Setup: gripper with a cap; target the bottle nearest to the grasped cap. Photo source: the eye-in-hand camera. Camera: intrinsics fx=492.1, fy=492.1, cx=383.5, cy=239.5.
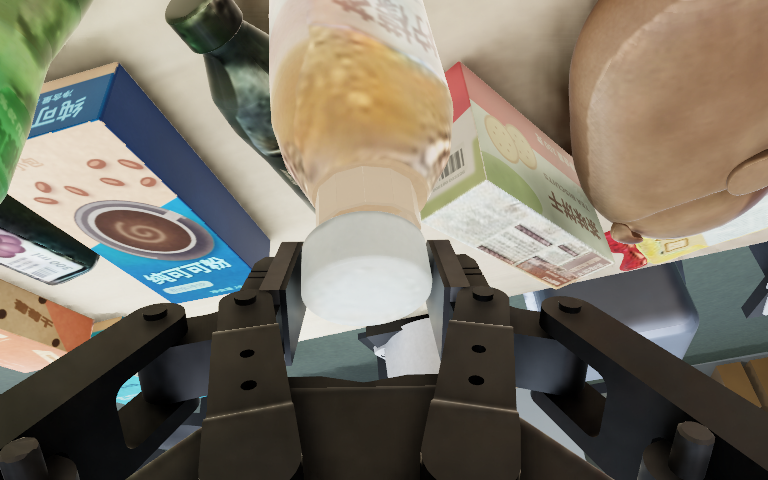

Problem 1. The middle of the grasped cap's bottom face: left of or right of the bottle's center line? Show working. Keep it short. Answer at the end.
Leading end at (363, 250), bottle at (368, 233)
Gap along the axis ≈ 4.9 mm
Pushed straight on, it lands at (363, 237)
Its miss has a component of 6.2 px left
Scale that way ≈ 3.14 px/mm
Offset = 6.2 / 3.14 = 2.0 mm
So: left
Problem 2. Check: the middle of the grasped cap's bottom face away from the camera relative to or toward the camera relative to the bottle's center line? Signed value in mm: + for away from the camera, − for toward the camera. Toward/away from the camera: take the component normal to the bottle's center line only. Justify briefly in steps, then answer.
Leading end at (363, 250), bottle at (368, 233)
Gap along the axis ≈ 4.9 mm
Pushed straight on, it lands at (363, 237)
Its miss has a component of 3.6 px away from the camera
Scale that way ≈ 1.71 px/mm
Offset = 3.6 / 1.71 = 2.1 mm
So: 2.1
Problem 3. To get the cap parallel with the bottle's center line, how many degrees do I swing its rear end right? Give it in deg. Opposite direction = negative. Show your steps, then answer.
Leading end at (363, 250)
10 mm back along its center line: (366, 276)
If it were straight, that would be at (365, 278)
The difference has a component of 0.4 px right
At about 3.3 px/mm, that's 0.4 / 3.3 = 0.1 mm
Its rear end leans asin(0.1 / 10) = 1° that way, so its leading end points left
So: -1
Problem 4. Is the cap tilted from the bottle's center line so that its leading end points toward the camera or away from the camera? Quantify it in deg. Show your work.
If it were straight, the cap would be seen about 59° from end-on
It's seen about 53° from end-on
Its rear end leans 59 - 53 = 6° toward the camera, so its leading end points away from the camera
So: away, 6°
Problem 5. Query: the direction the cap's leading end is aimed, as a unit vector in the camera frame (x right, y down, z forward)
[-0.09, -0.79, 0.61]
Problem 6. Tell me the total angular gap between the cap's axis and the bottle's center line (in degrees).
5°
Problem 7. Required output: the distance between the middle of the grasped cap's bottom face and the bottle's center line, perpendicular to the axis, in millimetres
2.9 mm
